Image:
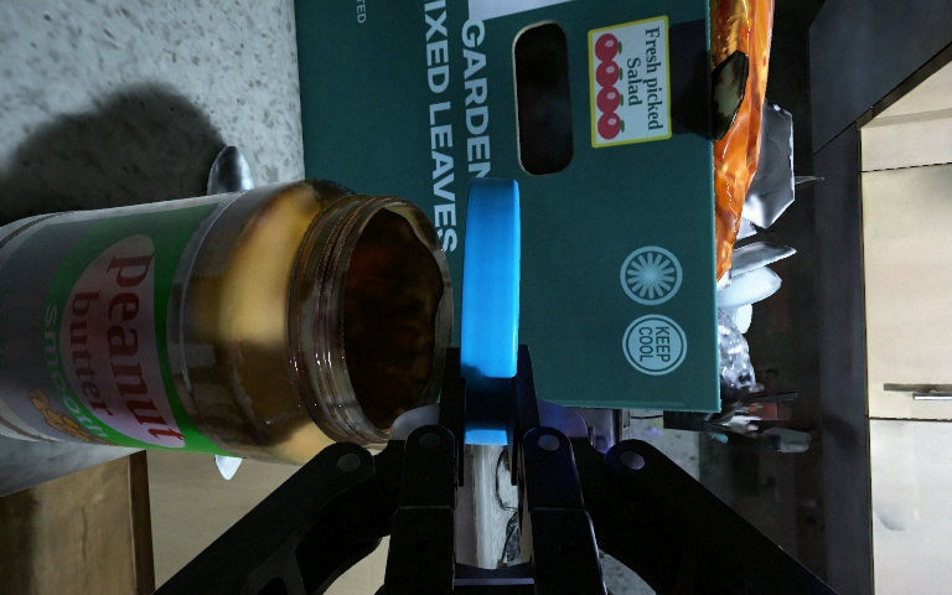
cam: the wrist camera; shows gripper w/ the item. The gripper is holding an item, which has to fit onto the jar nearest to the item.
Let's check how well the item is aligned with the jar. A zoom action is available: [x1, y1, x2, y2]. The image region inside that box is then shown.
[200, 120, 630, 550]
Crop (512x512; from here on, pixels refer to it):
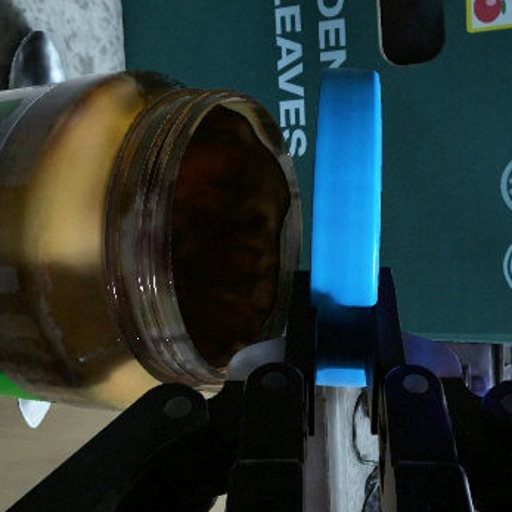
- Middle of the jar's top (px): (248, 233)
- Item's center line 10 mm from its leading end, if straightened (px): (350, 223)
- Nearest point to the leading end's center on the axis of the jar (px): (307, 232)

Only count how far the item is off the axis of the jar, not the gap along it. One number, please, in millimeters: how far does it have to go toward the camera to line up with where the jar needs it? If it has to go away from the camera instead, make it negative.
+10.6 mm

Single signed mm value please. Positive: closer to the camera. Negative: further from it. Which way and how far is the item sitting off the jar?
-10.6

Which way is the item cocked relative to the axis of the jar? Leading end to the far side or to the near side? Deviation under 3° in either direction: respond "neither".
Near side
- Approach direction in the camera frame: [-0.94, 0.03, 0.34]
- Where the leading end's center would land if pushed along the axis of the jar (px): (264, 226)
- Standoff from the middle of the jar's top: 18.9 mm

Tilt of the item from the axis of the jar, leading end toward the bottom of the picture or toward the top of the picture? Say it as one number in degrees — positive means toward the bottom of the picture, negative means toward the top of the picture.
-3

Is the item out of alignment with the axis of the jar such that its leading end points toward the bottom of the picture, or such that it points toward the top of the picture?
Up
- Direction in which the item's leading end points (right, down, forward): [-1.00, -0.03, 0.03]
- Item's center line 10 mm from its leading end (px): (352, 225)
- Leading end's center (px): (319, 224)
